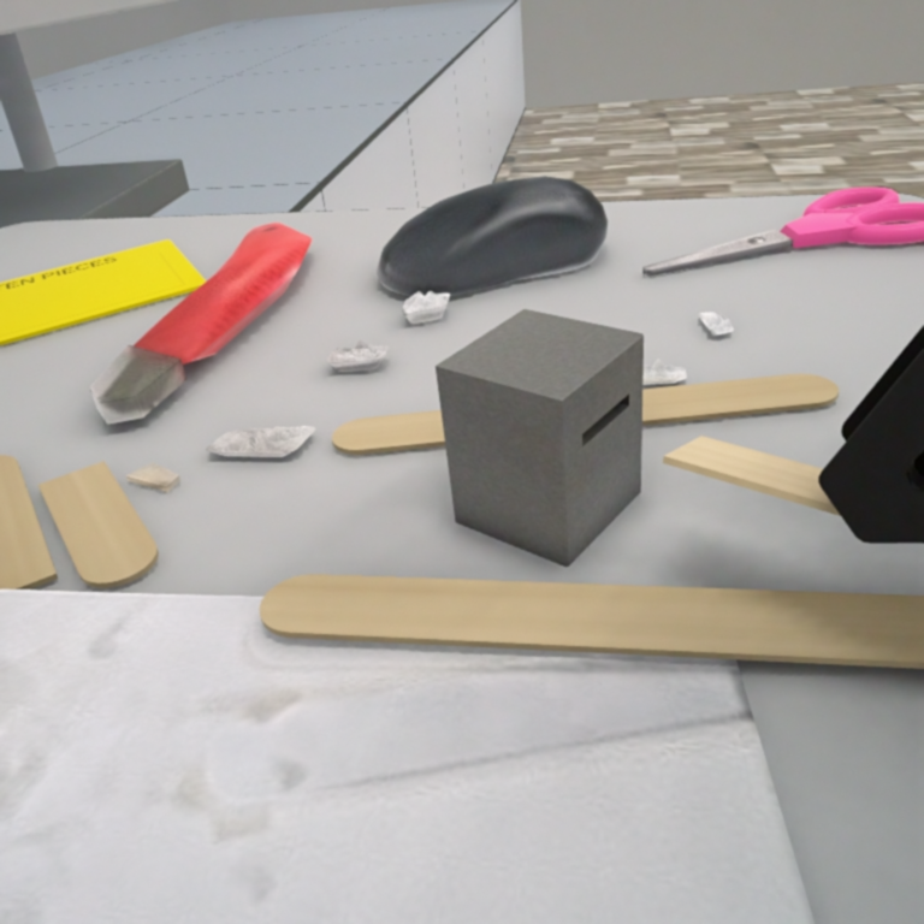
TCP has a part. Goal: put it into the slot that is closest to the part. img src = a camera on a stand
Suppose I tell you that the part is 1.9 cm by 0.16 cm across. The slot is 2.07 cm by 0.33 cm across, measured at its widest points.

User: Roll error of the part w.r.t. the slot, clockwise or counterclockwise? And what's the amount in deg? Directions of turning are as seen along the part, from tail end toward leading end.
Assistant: Clockwise, 15.4°
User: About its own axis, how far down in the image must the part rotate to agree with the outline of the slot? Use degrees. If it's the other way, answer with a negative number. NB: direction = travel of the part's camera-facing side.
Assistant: 15.4
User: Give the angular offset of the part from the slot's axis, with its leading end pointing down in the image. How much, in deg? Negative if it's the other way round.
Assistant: 0.1
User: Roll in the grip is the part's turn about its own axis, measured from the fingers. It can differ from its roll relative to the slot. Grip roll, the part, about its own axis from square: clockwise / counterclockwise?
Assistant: Clockwise
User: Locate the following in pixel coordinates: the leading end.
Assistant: (682, 449)
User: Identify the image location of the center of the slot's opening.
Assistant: (606, 419)
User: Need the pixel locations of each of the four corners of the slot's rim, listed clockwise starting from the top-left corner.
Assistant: (582, 434), (629, 393), (629, 405), (582, 447)
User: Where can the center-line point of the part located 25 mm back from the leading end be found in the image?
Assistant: (800, 482)
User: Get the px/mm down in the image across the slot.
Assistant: 4.4
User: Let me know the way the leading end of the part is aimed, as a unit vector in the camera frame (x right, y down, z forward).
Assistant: [-0.78, -0.27, 0.56]
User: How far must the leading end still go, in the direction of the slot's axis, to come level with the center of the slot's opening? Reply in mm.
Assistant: 18.9 mm
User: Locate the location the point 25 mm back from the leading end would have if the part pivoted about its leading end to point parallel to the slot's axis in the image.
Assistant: (800, 482)
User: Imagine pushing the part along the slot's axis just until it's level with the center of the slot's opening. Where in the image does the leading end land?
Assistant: (605, 426)
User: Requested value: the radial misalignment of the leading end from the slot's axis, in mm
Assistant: 1.7 mm
